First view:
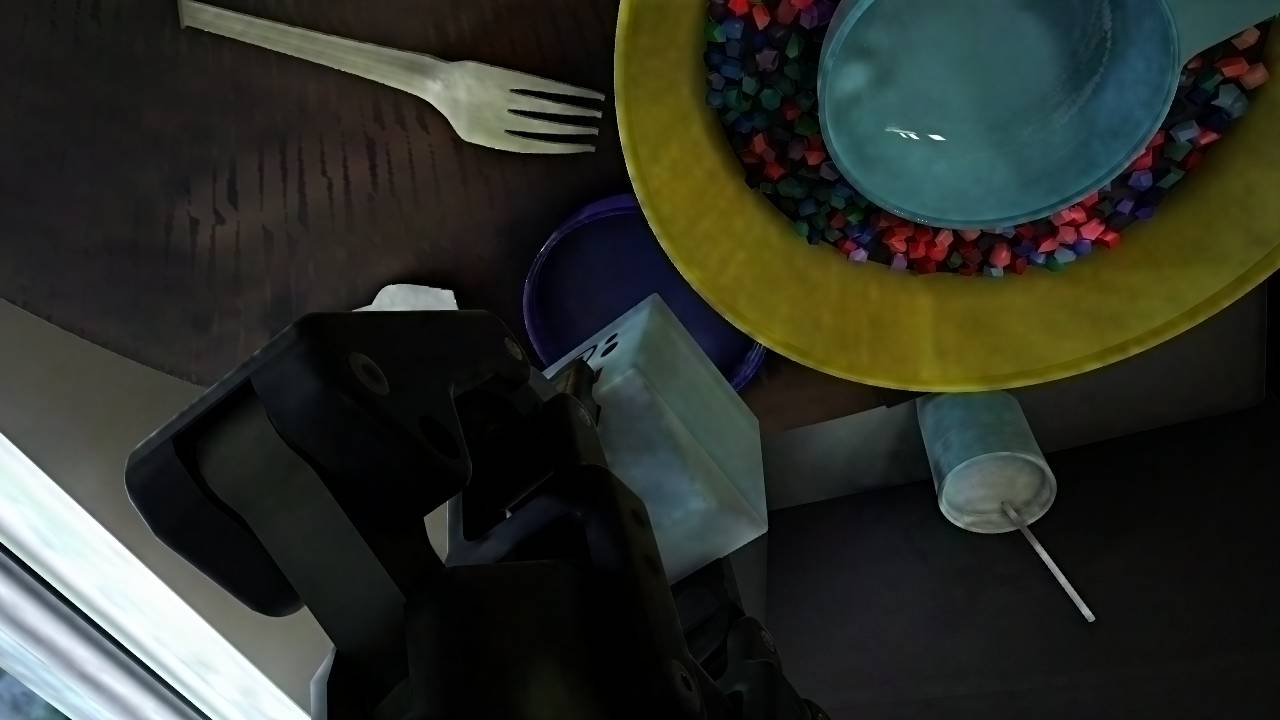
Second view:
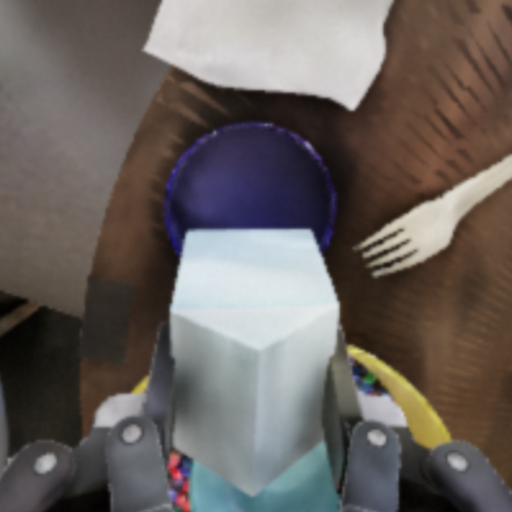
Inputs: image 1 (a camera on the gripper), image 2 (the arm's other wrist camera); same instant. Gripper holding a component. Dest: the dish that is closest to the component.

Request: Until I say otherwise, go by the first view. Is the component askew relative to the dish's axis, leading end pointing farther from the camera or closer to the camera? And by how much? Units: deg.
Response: 15° farther
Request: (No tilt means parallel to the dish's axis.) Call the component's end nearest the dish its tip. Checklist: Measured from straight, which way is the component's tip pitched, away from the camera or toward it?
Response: The tip is pitched 15° away from the camera.
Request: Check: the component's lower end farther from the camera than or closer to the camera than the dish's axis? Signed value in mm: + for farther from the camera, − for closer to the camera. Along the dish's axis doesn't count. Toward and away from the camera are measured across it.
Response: -18
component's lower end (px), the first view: [637, 404]
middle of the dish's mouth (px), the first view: [644, 322]
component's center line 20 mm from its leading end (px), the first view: [629, 435]
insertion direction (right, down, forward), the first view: [0.15, -0.57, 0.81]
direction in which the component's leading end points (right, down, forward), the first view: [0.10, -0.35, 0.93]
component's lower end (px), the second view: [247, 286]
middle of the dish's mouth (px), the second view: [248, 210]
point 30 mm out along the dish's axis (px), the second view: [242, 222]
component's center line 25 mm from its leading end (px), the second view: [251, 324]
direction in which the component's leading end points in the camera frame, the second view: [-0.10, -0.33, 0.94]
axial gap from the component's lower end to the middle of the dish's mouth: 69 mm
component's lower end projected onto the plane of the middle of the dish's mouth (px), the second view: [261, 241]
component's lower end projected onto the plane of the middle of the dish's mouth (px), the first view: [666, 285]
